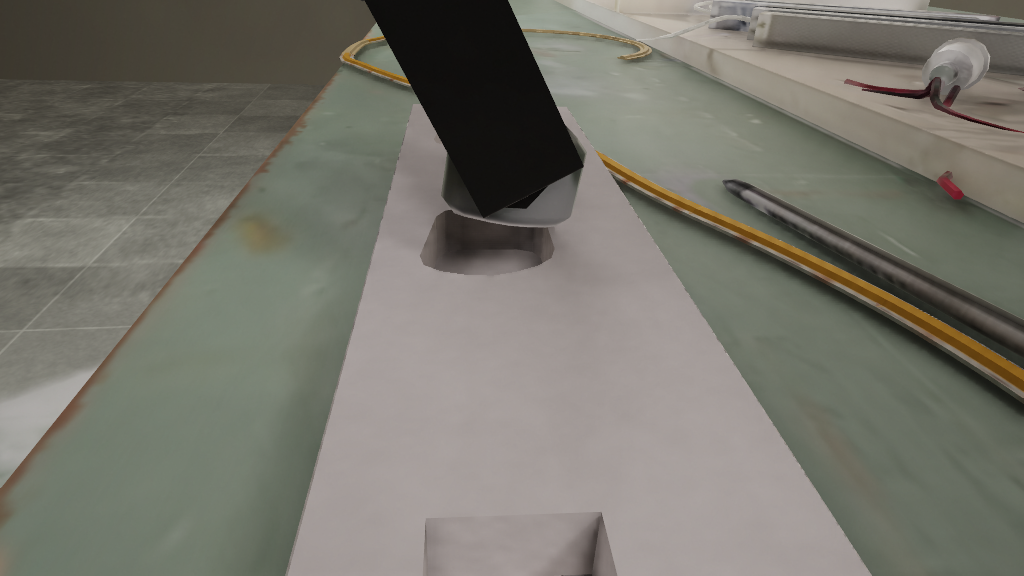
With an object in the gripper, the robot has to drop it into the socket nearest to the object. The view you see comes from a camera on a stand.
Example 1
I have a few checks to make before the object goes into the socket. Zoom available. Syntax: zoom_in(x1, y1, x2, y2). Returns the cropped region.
zoom_in(390, 110, 640, 360)
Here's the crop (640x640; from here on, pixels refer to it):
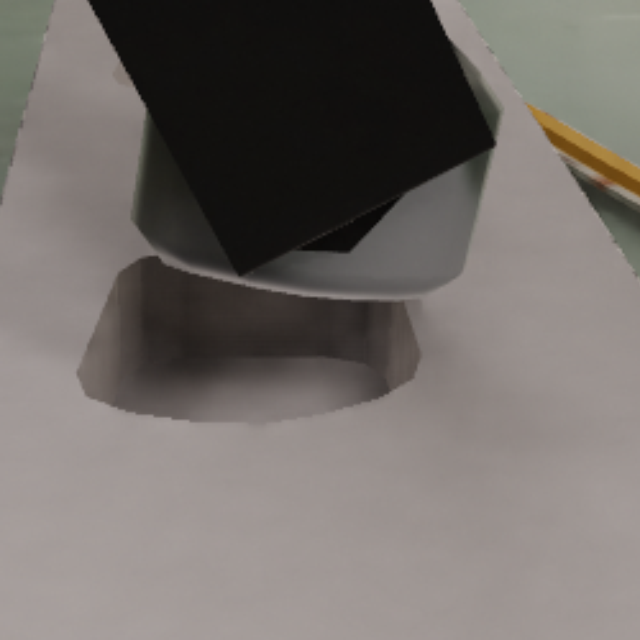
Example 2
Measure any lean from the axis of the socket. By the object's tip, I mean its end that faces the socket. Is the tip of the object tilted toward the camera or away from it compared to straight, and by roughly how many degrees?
Toward the camera, 10.5°
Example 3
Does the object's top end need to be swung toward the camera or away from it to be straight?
The top end needs to be swung toward the camera.
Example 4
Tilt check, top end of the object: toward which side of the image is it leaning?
Right
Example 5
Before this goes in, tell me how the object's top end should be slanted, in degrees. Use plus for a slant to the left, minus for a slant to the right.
+8.1°
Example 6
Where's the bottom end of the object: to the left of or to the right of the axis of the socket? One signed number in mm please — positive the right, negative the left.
3
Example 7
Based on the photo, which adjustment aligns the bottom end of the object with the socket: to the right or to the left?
left
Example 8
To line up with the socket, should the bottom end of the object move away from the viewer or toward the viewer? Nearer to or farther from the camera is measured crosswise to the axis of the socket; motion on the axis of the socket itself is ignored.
away
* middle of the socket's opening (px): [248, 328]
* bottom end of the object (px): [293, 255]
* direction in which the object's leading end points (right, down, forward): [-0.17, 0.93, 0.31]
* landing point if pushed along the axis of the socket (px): [290, 342]
